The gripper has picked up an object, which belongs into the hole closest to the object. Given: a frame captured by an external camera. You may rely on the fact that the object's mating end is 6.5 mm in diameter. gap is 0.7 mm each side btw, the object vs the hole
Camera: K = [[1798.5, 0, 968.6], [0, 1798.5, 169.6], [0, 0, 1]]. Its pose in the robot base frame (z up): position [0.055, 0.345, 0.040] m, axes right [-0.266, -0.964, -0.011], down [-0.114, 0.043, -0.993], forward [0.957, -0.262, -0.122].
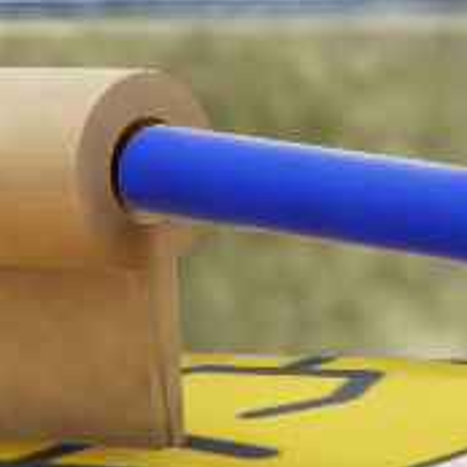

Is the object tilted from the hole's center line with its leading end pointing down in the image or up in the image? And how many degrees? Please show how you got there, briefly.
Leading end at (149, 168)
20 mm back along its center line: (387, 204)
If it were straight, that would be at (390, 175)
The difference has a component of 29.2 px down in the image
At about 14.37 px/mm, that's 29.2 / 14.37 = 2.0 mm
Its back end leans asin(2.0 / 20) = 6° that way, so its leading end points up in the image
So: up, 6 degrees
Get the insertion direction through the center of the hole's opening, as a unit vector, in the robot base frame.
[0.52, 0.86, 0.00]
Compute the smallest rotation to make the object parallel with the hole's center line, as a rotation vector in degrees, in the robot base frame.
[-5, 3, 1]
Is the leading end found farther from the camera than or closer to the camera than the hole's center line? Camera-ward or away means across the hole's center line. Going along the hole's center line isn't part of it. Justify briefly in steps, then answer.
Leading end at (149, 168), hole at (149, 170)
Gap along the axis ≈ 2.3 mm
Pushed straight in, it lands at (122, 168)
Its miss has a component of 26.8 px closer to the camera
Scale that way ≈ 9.71 px/mm
Offset = 26.8 / 9.71 = 2.8 mm
So: closer
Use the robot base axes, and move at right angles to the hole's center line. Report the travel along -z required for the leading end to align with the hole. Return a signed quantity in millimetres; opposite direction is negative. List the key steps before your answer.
Move down in the image ≈ 0.1 mm, along [-0.12, 0.07, -0.99]
Move farther from the camera ≈ 2.8 mm, along [0.85, -0.51, -0.14]
z: 0.1 × -0.99 + 2.8 × -0.14 = -0.5 mm
So: 0.5
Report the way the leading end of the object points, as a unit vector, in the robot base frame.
[0.53, 0.84, 0.10]
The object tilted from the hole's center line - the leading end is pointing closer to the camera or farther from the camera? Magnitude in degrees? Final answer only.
0 degrees
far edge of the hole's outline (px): (187, 171)
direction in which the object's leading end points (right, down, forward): [-0.95, -0.12, 0.28]
